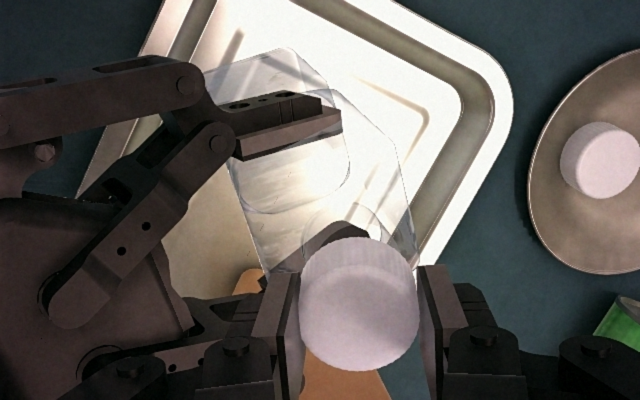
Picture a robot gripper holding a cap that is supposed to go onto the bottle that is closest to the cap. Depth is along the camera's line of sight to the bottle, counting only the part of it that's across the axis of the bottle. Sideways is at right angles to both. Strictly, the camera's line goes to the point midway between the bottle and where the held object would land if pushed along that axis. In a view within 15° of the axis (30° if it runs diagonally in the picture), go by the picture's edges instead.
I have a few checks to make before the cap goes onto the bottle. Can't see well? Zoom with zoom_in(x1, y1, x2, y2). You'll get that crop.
zoom_in(220, 130, 450, 360)
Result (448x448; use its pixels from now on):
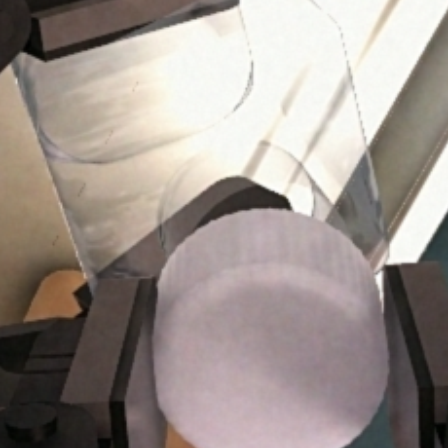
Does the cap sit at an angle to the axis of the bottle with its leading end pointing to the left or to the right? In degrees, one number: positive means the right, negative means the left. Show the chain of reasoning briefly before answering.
Leading end at (267, 309)
10 mm back along its center line: (268, 350)
If it were straight, that would be at (290, 348)
The difference has a component of 19.5 px to the left
At about 8.15 px/mm, that's 19.5 / 8.15 = 2.4 mm
Its back end leans asin(2.4 / 10) = 14° that way, so its leading end points to the right
So: 14
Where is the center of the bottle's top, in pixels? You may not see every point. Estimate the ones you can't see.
(235, 214)
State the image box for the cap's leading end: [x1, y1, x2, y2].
[153, 206, 381, 405]
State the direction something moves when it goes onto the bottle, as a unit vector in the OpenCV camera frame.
[-0.24, -0.38, 0.90]
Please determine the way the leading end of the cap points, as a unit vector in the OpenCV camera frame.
[0.04, -0.39, 0.92]
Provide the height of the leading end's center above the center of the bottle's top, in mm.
27.0 mm
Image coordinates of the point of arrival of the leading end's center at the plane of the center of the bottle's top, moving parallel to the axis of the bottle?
(215, 219)
